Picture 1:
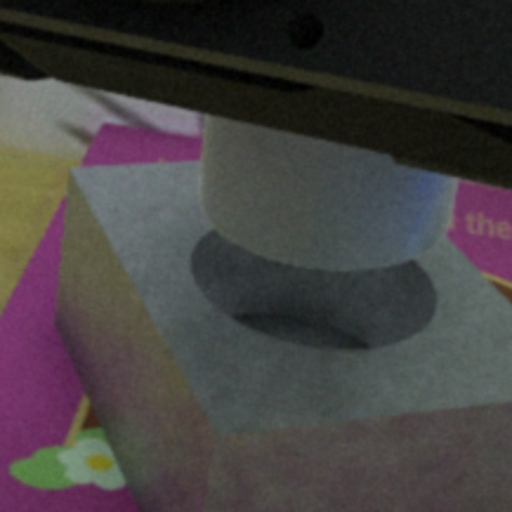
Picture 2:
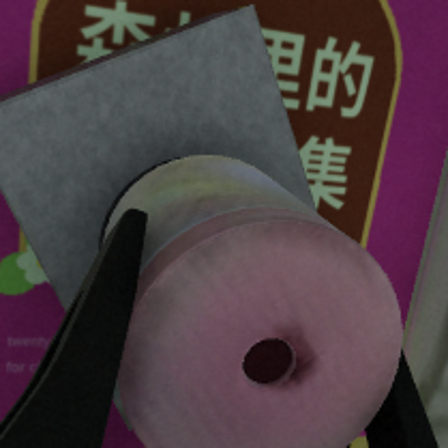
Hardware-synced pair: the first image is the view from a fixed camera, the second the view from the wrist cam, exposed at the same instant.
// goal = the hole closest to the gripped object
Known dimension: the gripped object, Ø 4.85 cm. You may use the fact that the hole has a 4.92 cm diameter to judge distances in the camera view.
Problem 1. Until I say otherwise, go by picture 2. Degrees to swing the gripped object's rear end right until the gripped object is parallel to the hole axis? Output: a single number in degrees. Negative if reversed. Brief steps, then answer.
Leading end at [203, 253]
50 mm back along its center line: [260, 348]
If it were straight, that would be at [281, 343]
The difference has a component of 21.4 px left
At about 5.65 px/mm, that's 21.4 / 5.65 = 3.8 mm
Its rear end leans asin(3.8 / 50) = 4° that way, so its leading end points right
=> +4
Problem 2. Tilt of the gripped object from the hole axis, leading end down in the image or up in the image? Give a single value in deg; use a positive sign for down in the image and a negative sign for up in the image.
0
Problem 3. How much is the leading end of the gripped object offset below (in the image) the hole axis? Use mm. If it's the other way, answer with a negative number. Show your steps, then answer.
Leading end at [203, 253], hole at [192, 248]
Gap along the axis ≈ 13.9 mm
Pushed straight in, it lands at [189, 237]
Its miss has a component of 11.3 px up in the image
Scale that way ≈ 3.58 px/mm
Offset = 11.3 / 3.58 = 3.2 mm
=> -3.2
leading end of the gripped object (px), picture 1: [322, 208]
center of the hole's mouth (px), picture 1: [312, 277]
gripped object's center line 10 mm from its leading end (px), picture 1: [328, 162]
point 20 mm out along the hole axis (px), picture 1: [333, 188]
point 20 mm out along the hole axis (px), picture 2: [212, 273]
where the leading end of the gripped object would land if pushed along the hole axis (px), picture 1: [308, 268]
